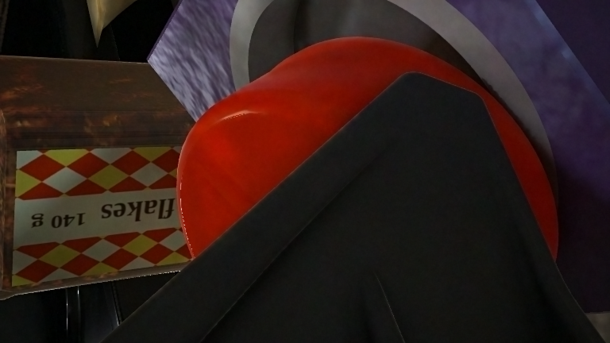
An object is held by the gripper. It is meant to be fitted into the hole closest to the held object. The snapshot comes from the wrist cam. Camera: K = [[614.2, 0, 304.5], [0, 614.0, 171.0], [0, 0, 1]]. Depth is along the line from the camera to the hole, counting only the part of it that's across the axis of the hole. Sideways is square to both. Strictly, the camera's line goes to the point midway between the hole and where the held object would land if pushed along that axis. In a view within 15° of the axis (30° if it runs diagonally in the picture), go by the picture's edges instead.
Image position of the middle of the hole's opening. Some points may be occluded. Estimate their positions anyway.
[367, 142]

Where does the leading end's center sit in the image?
[383, 200]

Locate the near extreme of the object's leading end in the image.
[499, 99]

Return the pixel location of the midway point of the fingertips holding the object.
[316, 188]

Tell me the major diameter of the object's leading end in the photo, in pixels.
347 px

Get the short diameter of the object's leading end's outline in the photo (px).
254 px

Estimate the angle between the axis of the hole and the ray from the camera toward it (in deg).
54°

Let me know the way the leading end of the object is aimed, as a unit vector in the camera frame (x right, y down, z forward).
[0.57, -0.46, 0.68]

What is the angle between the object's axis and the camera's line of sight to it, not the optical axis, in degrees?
43°

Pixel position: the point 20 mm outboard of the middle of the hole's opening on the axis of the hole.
[292, 210]

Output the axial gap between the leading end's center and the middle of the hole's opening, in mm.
6.4 mm

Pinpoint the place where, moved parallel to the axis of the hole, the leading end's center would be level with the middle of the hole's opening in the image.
[404, 179]

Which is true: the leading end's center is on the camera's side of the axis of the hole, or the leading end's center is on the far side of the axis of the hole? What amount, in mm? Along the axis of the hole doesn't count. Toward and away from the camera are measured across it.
camera's side, 0.3 mm

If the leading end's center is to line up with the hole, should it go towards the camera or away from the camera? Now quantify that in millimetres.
away, 0.3 mm

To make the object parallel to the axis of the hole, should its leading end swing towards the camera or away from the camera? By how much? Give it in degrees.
towards, 13°

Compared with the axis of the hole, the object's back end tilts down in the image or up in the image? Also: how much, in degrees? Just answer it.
up, 1°

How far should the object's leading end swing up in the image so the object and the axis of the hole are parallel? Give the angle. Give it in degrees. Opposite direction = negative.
1

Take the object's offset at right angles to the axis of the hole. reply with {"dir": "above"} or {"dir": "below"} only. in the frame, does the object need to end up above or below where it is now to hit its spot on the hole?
{"dir": "above"}

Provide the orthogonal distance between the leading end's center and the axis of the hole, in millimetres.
9.2 mm

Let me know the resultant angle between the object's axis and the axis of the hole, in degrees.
13°
